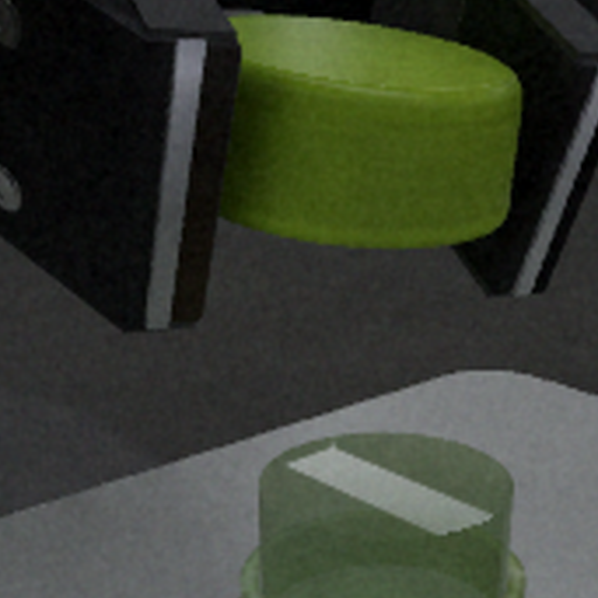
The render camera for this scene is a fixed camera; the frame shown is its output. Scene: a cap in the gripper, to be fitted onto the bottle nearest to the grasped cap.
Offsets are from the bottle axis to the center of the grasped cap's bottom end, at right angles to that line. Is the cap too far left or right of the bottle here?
left
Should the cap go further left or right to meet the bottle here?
right
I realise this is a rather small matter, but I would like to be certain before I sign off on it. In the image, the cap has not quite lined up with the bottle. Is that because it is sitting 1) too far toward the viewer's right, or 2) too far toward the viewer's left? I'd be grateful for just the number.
2
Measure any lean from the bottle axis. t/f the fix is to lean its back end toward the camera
false
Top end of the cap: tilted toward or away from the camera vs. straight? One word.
toward
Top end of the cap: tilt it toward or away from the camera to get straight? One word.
away
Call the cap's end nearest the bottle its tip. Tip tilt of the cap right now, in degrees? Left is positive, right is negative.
+4°
